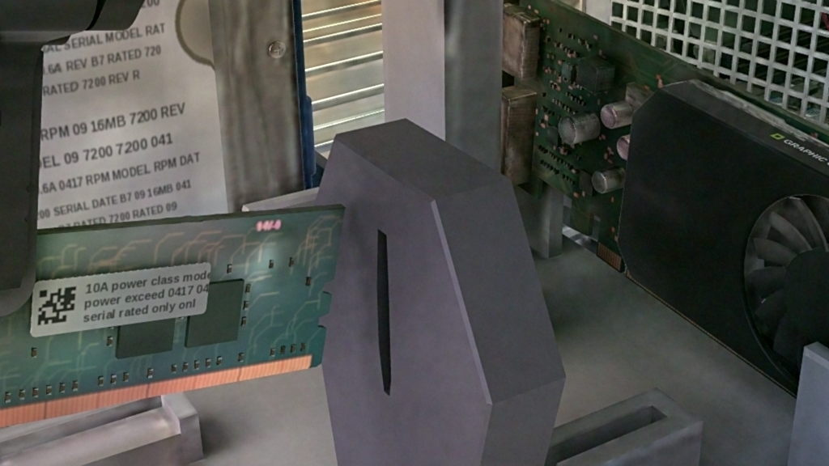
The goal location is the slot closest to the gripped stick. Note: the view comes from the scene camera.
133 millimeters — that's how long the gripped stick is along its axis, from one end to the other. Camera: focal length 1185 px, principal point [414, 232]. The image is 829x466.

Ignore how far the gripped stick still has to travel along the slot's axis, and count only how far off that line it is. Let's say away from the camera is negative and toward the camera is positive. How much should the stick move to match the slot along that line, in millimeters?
+8 mm
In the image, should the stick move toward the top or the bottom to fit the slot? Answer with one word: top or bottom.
bottom
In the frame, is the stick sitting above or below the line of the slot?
Above
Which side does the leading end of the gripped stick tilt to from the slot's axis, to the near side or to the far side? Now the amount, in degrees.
12° to the far side
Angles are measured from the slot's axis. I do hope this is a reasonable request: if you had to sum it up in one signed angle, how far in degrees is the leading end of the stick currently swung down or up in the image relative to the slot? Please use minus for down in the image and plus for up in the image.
-7°
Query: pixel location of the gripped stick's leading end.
[331, 286]
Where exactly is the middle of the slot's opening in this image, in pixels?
[383, 314]
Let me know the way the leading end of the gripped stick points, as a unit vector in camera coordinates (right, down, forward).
[0.78, -0.08, 0.62]
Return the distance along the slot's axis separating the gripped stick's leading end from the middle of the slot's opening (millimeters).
4
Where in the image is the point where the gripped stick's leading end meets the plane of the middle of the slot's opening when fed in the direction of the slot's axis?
[353, 280]
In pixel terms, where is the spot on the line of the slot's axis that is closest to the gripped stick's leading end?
[360, 321]
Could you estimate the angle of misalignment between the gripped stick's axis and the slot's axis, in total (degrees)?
14
